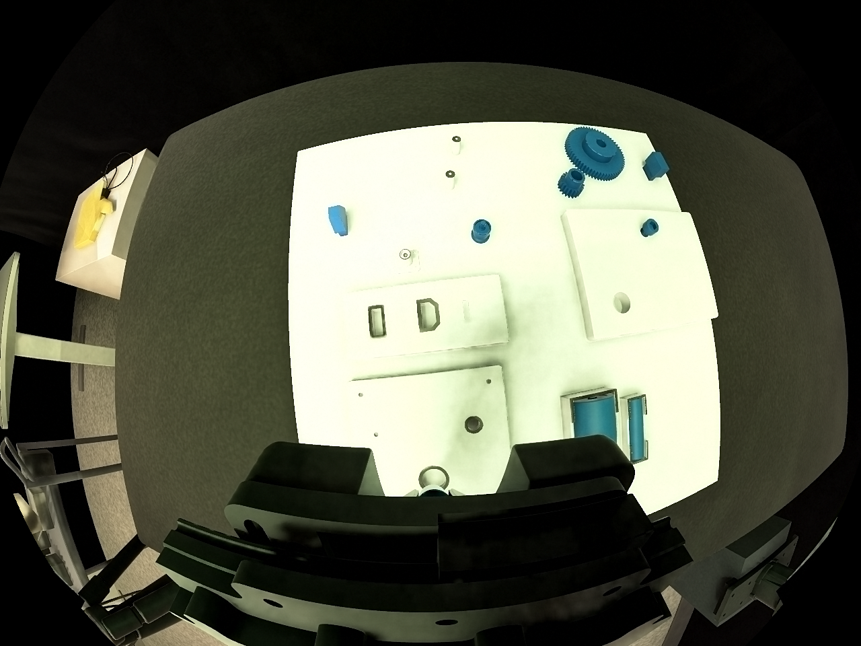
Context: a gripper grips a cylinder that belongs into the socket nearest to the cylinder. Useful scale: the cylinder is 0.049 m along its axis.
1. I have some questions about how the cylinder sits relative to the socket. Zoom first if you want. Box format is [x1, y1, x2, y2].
[390, 430, 490, 530]
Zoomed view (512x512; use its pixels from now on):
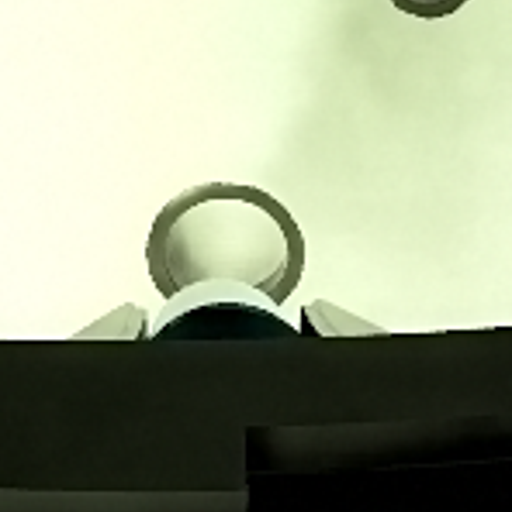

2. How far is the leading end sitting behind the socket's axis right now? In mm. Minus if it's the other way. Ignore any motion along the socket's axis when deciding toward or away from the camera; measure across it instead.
-1.8
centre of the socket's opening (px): [225, 255]
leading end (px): [220, 344]
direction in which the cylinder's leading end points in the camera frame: [-0.01, 0.46, 0.89]
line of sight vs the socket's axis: 20 deg
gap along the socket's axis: 36.5 mm
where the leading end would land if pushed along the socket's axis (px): [230, 244]
